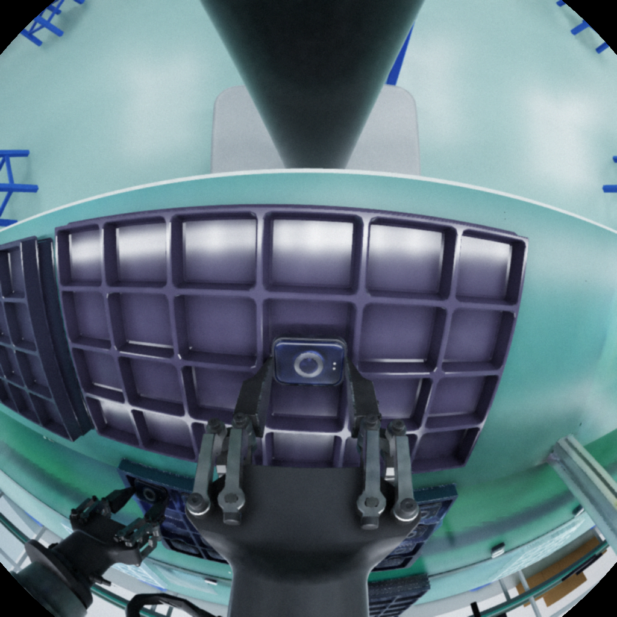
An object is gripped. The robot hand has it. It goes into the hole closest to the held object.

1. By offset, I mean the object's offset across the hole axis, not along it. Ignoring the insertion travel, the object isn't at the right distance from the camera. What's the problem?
It's too far from the camera.
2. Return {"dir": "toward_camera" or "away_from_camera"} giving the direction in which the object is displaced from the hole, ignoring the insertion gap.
{"dir": "away_from_camera"}
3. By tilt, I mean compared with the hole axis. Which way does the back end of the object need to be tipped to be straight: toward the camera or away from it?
The back end needs to be tipped toward the camera.
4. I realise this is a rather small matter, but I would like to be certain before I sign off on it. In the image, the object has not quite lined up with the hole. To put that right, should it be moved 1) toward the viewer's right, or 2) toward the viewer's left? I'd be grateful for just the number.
2
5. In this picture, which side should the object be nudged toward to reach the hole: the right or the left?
It should be nudged toward the left.
